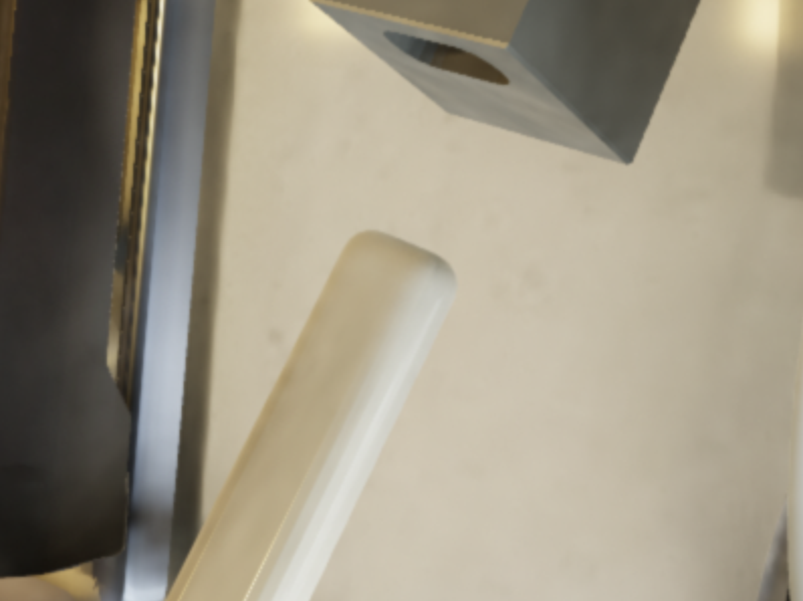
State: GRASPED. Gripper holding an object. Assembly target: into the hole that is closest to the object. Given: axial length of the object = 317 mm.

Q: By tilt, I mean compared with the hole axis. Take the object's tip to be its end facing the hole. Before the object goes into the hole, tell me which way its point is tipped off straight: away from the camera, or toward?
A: Toward
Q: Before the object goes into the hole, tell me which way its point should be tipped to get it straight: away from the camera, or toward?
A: Away
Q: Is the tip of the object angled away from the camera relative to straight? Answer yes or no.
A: no
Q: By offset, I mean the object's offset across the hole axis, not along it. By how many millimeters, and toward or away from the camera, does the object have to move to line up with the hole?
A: 4.8 mm toward the camera.
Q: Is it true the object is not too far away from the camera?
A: No
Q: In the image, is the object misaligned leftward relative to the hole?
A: No
